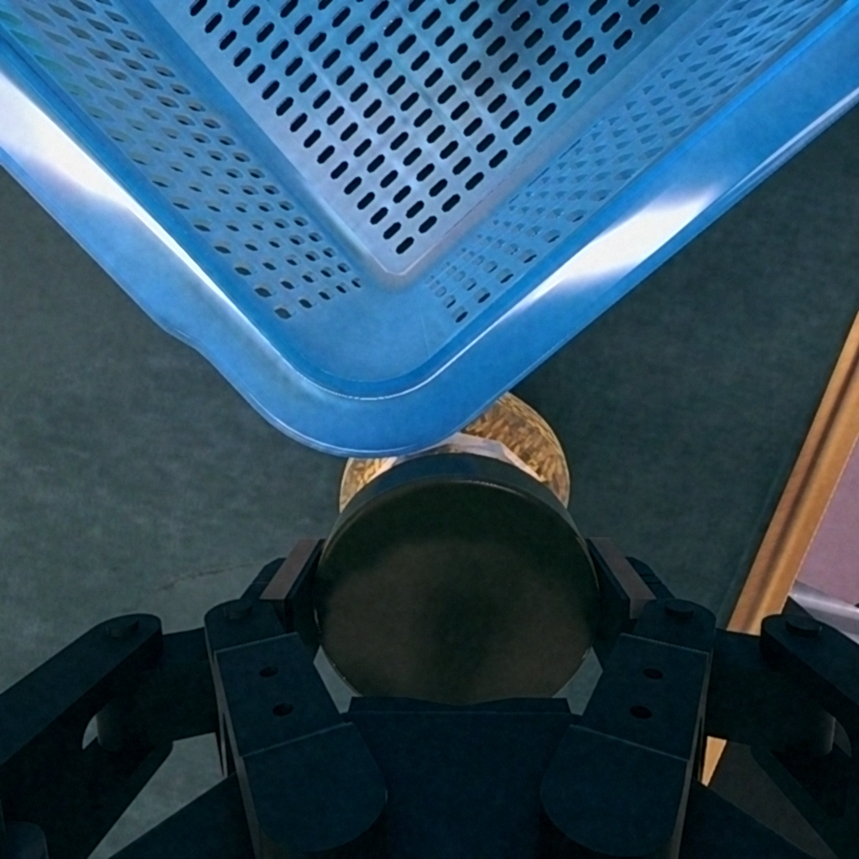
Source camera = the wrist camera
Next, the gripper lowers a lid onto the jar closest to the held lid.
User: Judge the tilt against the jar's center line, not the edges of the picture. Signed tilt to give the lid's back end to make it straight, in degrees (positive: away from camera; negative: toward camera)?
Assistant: -3.0°

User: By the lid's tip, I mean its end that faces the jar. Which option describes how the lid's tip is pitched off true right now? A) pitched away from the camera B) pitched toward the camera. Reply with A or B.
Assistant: B
